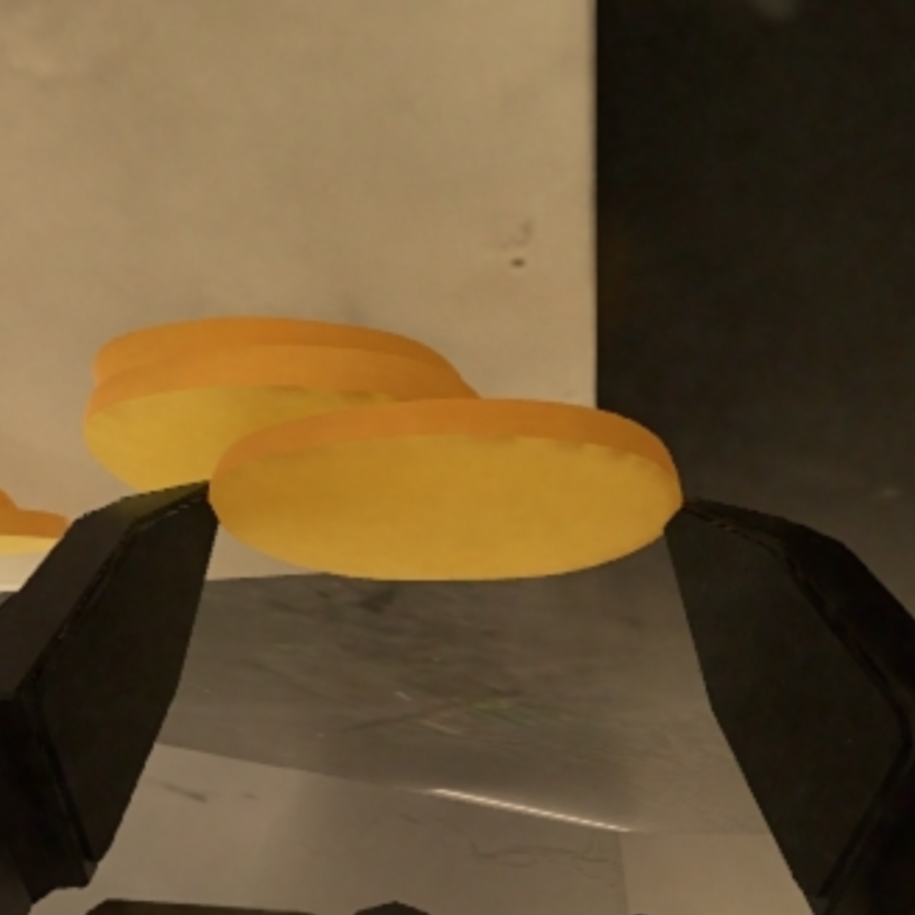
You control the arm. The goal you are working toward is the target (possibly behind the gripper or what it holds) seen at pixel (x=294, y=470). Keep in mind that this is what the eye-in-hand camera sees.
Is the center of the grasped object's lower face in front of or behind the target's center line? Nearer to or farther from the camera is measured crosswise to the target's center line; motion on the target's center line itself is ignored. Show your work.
Leading end at [439, 491], target at [294, 470]
Gap along the axis ≈ 5.4 mm
Pushed straight on, it lands at [439, 463]
Its miss has a component of 16.5 px toward the viewer
Scale that way ≈ 2.95 px/mm
Offset = 16.5 / 2.95 = 5.6 mm
So: In front
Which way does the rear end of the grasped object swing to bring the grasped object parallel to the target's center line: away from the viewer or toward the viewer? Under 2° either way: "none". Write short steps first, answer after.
If it were straight, the grasped object would be seen about 62° from end-on
It's seen about 62° from end-on
Its rear end leans 62 - 62 = 0°
So: none
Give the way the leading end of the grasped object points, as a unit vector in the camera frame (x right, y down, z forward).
[0.03, -0.84, 0.54]
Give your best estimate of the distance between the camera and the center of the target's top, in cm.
11.5 cm
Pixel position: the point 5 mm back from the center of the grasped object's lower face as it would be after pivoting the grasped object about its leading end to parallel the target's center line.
[439, 519]
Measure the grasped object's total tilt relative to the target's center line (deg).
1°
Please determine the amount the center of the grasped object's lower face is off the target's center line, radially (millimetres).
25.3 mm
